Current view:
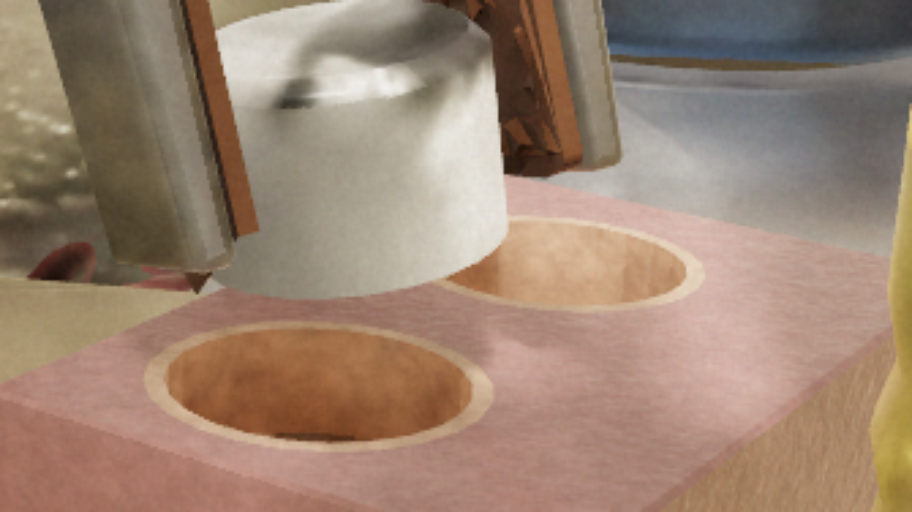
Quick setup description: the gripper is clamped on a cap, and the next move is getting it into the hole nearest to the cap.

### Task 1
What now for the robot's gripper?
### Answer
Tilt the cap's top 9 degrees right and 3 degrees farther from the camera, pivoting on its leading end. Move the cap 2.6 mm left and 2.2 mm farther from the camera. Then guide it straight in.
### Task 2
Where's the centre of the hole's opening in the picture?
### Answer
(318, 381)
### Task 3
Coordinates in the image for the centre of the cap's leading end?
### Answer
(352, 238)
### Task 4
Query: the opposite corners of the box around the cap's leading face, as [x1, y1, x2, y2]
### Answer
[197, 185, 507, 299]
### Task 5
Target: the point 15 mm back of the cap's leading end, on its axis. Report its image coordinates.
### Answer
(334, 89)
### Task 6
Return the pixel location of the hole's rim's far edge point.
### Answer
(322, 328)
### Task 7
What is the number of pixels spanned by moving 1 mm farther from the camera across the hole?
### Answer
3.7
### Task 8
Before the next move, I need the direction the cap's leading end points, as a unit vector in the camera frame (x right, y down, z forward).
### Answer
[0.12, 0.92, 0.38]
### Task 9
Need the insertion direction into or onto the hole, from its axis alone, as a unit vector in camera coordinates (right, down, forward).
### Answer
[-0.04, 0.94, 0.34]
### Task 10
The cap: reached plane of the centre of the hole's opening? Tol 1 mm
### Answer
no
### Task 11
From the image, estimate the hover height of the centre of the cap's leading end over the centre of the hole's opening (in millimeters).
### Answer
15.8
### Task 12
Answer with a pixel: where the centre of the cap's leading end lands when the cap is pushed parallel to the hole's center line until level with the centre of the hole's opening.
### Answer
(344, 391)
